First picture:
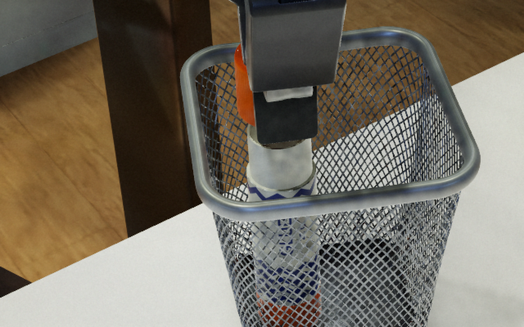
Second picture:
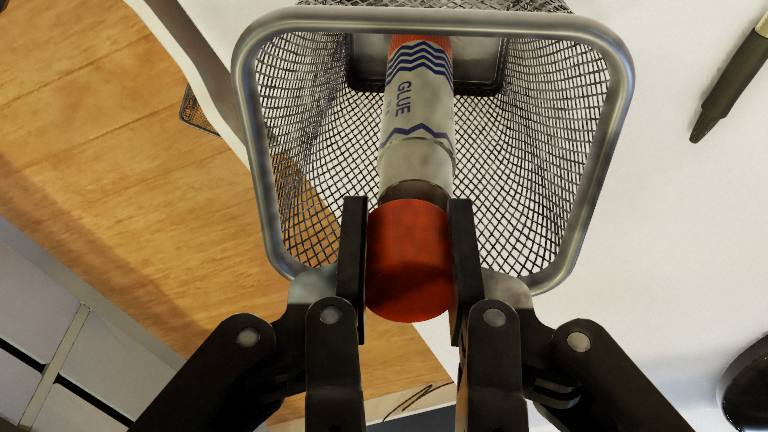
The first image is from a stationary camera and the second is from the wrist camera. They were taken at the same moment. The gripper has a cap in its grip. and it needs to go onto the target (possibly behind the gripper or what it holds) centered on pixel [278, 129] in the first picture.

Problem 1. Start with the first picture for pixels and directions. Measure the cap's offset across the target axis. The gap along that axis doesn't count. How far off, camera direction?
2 mm too far from the camera.
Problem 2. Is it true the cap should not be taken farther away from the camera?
Yes
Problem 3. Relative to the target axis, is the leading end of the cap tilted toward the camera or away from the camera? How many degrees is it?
Away, 3°
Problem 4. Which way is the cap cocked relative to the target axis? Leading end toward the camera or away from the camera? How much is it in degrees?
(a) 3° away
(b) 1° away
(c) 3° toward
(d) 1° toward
a
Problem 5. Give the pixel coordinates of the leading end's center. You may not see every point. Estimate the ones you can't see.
[274, 105]
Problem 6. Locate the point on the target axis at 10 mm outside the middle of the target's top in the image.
[277, 107]
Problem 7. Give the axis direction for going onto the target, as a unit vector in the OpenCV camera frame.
[0.05, 0.77, 0.64]
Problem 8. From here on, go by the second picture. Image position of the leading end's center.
[407, 231]
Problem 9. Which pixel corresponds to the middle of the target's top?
[415, 207]
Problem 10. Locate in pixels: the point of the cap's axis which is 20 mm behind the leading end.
[408, 283]
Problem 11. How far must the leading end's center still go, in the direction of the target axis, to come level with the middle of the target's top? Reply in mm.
9 mm
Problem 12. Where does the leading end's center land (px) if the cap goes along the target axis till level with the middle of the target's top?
[408, 209]
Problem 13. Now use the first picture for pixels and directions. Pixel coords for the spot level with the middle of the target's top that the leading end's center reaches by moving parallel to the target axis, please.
[275, 126]
